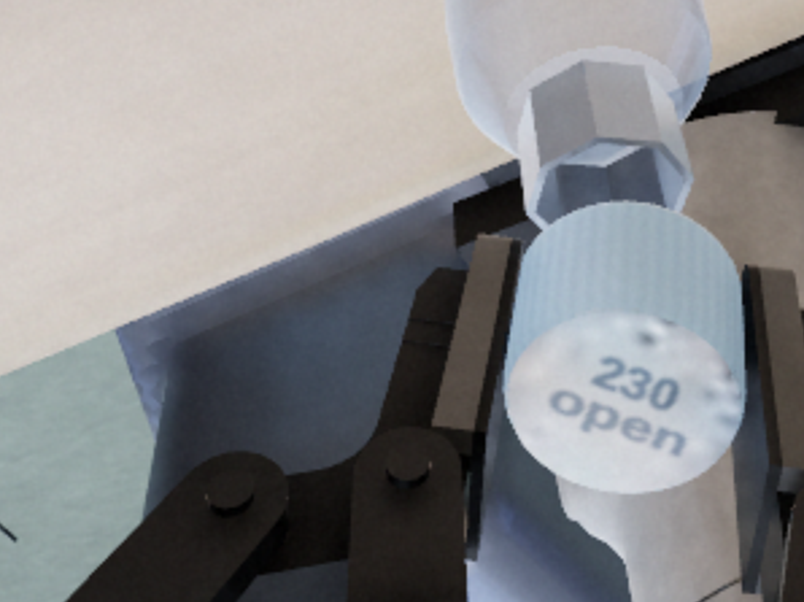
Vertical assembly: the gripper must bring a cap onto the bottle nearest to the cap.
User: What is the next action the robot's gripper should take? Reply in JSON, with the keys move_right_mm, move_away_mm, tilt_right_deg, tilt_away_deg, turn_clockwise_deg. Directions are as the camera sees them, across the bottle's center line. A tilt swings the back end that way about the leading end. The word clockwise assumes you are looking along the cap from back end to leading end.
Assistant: {"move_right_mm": 0.1, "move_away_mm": 3.4, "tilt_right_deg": 9, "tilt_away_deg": 14, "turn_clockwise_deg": 0}
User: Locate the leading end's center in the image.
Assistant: (628, 292)
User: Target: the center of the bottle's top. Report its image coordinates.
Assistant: (610, 196)
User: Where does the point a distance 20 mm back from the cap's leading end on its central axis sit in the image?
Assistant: (623, 393)
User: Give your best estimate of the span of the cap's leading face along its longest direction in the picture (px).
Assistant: 226 px
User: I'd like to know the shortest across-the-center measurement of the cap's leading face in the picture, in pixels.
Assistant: 182 px
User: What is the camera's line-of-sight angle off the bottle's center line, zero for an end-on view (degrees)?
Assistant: 48.9°
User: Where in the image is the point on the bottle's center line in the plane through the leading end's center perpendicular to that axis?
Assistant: (631, 306)
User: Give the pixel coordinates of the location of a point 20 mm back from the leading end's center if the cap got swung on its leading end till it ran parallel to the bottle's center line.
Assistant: (651, 414)
